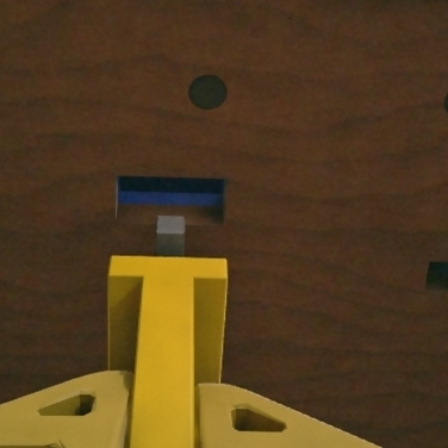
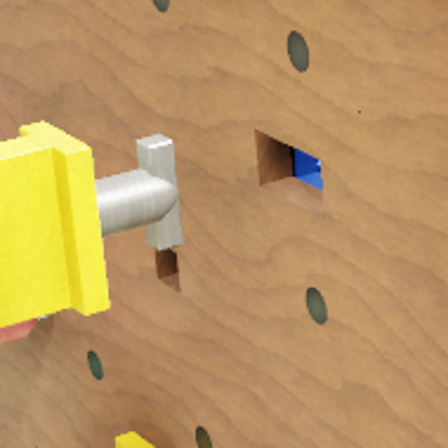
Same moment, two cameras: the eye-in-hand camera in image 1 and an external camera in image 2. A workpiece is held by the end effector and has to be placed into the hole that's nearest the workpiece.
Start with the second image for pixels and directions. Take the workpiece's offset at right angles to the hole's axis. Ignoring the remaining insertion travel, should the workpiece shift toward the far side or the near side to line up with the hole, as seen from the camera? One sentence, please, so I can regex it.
It should shift toward the far side.
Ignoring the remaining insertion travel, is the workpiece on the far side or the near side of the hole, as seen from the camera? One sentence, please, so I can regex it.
It is on the near side.
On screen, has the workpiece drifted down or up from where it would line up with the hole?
Up
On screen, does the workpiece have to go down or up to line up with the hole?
Down
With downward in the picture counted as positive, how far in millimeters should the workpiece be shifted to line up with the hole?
+2.3 mm
